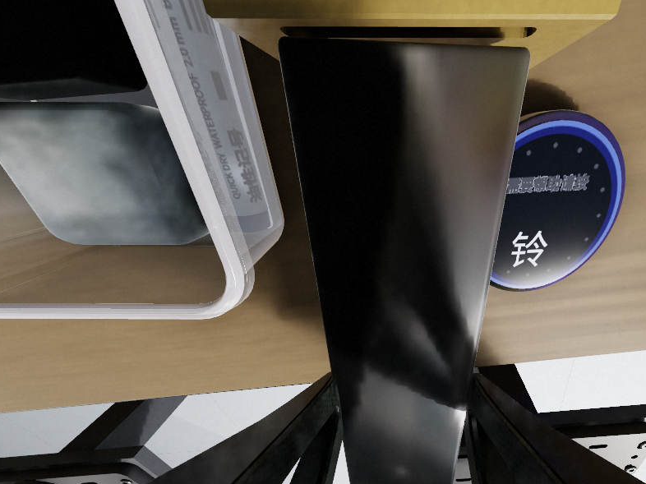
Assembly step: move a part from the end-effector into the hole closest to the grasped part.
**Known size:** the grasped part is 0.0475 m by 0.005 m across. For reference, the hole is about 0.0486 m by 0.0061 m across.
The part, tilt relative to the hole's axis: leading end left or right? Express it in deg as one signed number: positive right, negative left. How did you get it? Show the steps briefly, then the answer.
Leading end at (406, 43)
50 mm back along its center line: (403, 288)
If it were straight, that would be at (408, 283)
The difference has a component of 4.0 px left
At about 3.48 px/mm, that's 4.0 / 3.48 = 1.1 mm
Its tail end leans asin(1.1 / 50) = 1° that way, so its leading end points right
So: 1
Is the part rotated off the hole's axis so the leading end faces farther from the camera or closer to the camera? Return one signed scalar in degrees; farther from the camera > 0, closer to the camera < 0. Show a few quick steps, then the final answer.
Leading end at (406, 43)
50 mm back along its center line: (403, 288)
If it were straight, that would be at (408, 283)
The difference has a component of 5.3 px closer to the camera
At about 1.58 px/mm, that's 5.3 / 1.58 = 3.4 mm
Its tail end leans asin(3.4 / 50) = 4° that way, so its leading end points farther from the camera
So: 4
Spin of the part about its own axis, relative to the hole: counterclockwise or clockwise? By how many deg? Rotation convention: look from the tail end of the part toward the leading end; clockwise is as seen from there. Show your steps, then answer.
Across its leading end, its midline runs from (278, 38) to (529, 49)
Matched to the hole, that would run from (279, 39) to (531, 48)
So it's rolled about 2° clockwise
So: 2° clockwise
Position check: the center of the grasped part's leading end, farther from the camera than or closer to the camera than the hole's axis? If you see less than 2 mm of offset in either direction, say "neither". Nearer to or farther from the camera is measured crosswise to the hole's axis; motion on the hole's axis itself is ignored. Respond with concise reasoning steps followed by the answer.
Leading end at (406, 43), hole at (408, 32)
Gap along the axis ≈ 2.3 mm
Pushed straight in, it lands at (406, 26)
Its miss has a component of 6.0 px closer to the camera
Scale that way ≈ 1.91 px/mm
Offset = 6.0 / 1.91 = 3.1 mm
So: Closer
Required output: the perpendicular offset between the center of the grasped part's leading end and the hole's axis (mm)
3.2
